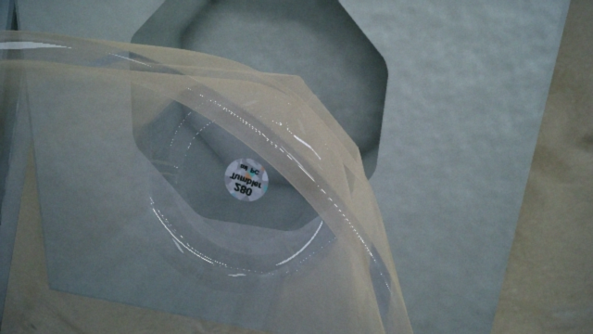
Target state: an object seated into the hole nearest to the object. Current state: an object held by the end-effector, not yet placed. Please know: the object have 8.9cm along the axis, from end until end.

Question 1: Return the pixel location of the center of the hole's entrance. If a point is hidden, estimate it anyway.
[250, 107]
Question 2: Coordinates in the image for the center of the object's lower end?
[249, 176]
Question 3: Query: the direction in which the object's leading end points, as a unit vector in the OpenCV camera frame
[0.16, -0.27, 0.95]
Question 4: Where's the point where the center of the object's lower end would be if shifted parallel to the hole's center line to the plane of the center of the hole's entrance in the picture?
[251, 173]
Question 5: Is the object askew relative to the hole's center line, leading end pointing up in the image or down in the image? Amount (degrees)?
Down, 3°
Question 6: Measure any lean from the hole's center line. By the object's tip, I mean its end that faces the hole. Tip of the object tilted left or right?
Left
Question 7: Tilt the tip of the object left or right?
Right
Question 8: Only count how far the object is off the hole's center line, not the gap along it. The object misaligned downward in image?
Yes
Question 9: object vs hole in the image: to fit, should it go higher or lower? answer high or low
high
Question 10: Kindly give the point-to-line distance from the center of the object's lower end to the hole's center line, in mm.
19.7 mm
